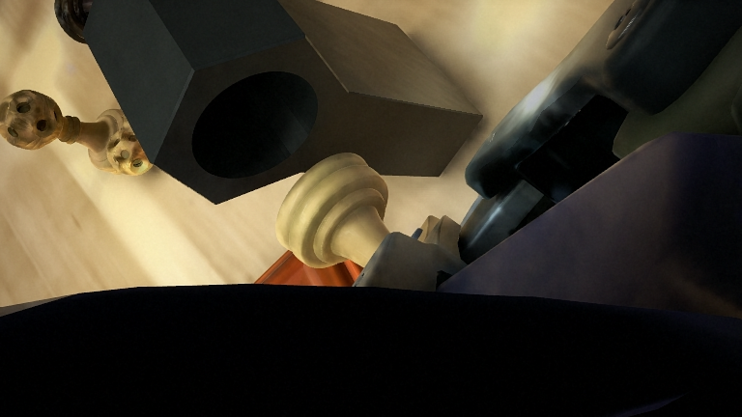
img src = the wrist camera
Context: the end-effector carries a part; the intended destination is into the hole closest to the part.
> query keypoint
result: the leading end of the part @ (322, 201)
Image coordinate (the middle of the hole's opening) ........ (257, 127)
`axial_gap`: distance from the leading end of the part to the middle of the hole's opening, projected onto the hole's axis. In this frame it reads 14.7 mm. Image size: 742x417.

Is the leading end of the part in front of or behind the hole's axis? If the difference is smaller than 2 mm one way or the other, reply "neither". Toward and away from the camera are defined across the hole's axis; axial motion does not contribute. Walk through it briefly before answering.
Leading end at (322, 201), hole at (257, 127)
Gap along the axis ≈ 14.7 mm
Pushed straight in, it lands at (295, 162)
Its miss has a component of 49.1 px away from the viewer
Scale that way ≈ 2.61 px/mm
Offset = 49.1 / 2.61 = 18.8 mm
Final answer: Behind
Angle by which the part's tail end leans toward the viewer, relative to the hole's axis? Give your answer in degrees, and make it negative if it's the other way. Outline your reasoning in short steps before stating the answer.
If it were straight, the part would be seen about 57° from end-on
It's seen about 57° from end-on
Its tail end leans 57 - 57 = 0°
Final answer: 0
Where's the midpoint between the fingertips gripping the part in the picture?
(434, 294)
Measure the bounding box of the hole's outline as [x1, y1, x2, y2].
[192, 71, 317, 178]
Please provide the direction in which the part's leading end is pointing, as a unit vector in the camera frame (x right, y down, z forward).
[-0.66, -0.57, 0.49]
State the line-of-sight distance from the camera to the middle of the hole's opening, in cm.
15.8 cm
